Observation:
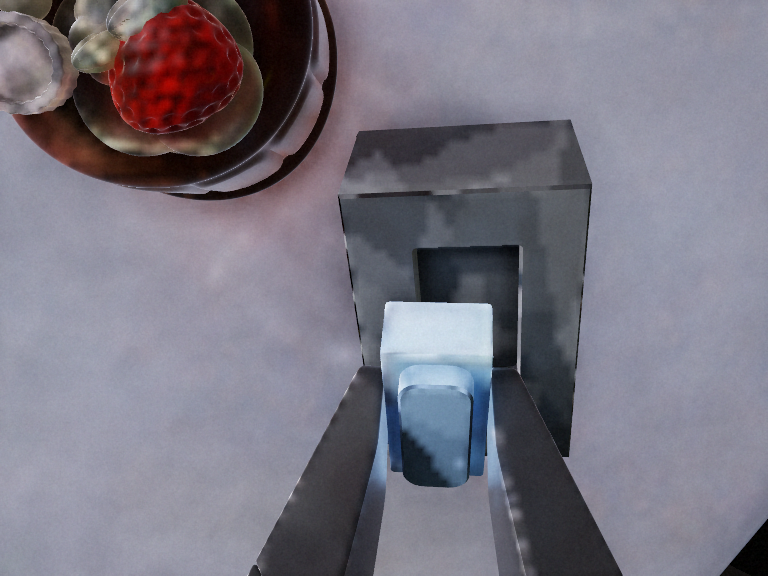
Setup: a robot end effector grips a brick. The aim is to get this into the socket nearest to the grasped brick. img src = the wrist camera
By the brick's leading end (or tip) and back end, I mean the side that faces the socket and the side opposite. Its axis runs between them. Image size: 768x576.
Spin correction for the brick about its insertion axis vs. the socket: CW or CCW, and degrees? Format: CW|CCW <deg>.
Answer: CCW 3

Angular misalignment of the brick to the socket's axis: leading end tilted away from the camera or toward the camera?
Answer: Toward
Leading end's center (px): [438, 369]
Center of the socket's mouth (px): [469, 327]
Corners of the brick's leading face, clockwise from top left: [385, 300], [492, 303], [483, 427], [394, 423]
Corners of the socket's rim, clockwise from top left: [411, 248], [523, 244], [519, 395], [424, 395]
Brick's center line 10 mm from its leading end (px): [436, 419]
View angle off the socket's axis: 38°
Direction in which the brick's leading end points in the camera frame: [0.09, -0.69, 0.72]
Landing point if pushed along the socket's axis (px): [440, 325]
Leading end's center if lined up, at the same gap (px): [469, 371]
